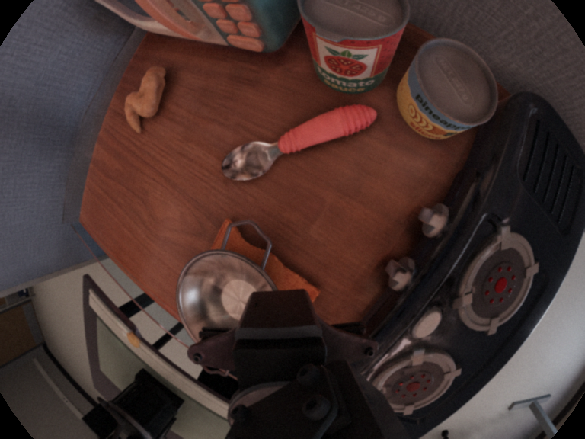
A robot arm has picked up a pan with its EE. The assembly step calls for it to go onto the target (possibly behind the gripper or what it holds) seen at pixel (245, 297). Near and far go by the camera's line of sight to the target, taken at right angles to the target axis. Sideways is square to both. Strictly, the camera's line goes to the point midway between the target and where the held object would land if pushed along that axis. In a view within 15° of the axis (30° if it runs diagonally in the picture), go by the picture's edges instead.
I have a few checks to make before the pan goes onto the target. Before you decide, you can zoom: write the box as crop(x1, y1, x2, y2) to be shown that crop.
crop(100, 140, 360, 400)
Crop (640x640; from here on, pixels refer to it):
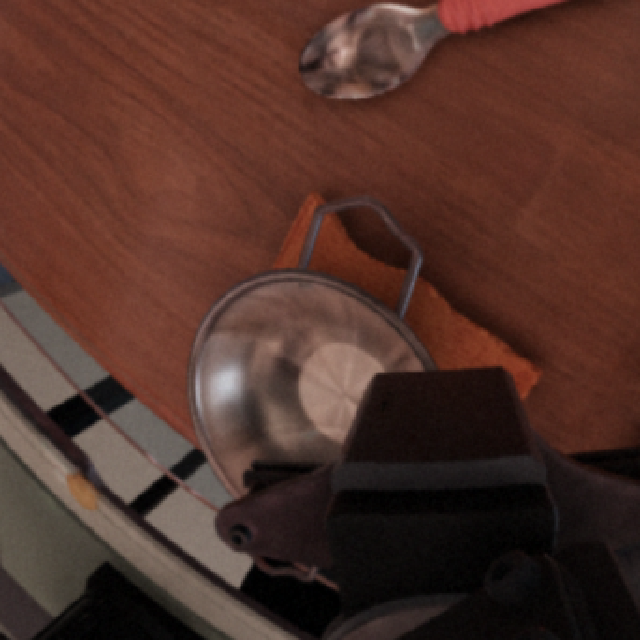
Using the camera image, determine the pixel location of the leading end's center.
(346, 395)
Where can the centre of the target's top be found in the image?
(358, 387)
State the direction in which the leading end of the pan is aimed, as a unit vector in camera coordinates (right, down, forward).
[0.23, 0.00, 0.97]
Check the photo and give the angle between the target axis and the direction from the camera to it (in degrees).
35
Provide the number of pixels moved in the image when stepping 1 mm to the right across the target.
2.7
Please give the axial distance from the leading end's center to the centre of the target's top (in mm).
9.2
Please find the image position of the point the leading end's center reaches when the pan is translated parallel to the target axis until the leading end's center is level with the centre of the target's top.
(355, 384)
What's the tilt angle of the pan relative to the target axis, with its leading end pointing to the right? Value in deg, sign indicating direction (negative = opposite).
7
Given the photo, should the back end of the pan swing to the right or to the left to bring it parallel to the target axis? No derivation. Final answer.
right
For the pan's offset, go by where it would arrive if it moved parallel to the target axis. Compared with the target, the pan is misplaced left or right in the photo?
Left
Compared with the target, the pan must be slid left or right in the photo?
Right
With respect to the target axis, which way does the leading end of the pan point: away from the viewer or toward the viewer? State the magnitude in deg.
5 degrees away
